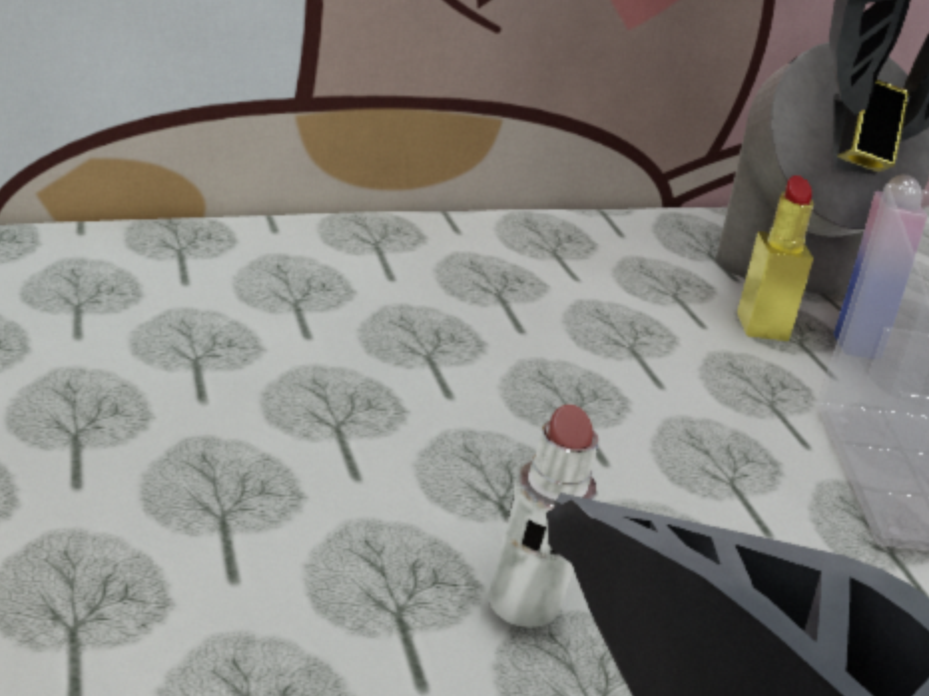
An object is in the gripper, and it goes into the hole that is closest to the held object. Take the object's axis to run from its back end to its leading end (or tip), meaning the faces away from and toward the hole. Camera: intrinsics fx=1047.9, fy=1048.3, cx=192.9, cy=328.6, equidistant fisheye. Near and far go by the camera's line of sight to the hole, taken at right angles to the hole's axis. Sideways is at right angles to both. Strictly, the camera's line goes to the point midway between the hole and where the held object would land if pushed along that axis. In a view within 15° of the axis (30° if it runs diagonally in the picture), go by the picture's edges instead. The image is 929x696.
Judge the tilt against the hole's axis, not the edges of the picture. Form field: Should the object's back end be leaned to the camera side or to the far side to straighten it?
The back end should be leaned 6° to the far side.
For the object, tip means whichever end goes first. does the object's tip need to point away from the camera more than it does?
no
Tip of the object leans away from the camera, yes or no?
Yes
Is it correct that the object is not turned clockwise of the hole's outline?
No
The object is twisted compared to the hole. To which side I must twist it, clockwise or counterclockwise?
Counterclockwise
